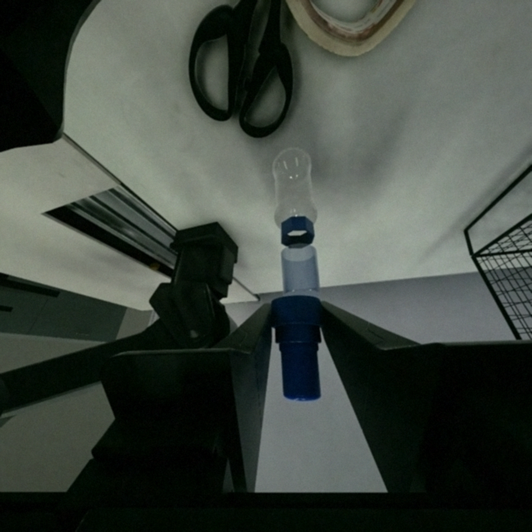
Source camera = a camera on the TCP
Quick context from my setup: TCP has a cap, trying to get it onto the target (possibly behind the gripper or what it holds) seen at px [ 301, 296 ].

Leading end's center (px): (295, 301)
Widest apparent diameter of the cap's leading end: 50 px
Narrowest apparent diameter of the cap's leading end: 13 px
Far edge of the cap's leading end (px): (295, 307)
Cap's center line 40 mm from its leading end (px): (301, 384)
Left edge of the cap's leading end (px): (271, 303)
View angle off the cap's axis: 75 deg
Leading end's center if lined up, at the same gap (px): (302, 300)
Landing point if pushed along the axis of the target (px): (294, 297)
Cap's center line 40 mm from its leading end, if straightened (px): (300, 384)
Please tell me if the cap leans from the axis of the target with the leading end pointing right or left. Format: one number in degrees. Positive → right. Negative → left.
-1
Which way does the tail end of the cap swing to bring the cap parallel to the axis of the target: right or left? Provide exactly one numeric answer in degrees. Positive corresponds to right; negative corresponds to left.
-1
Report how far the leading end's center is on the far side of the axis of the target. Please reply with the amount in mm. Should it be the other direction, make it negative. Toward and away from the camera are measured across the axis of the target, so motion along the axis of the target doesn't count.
1.6
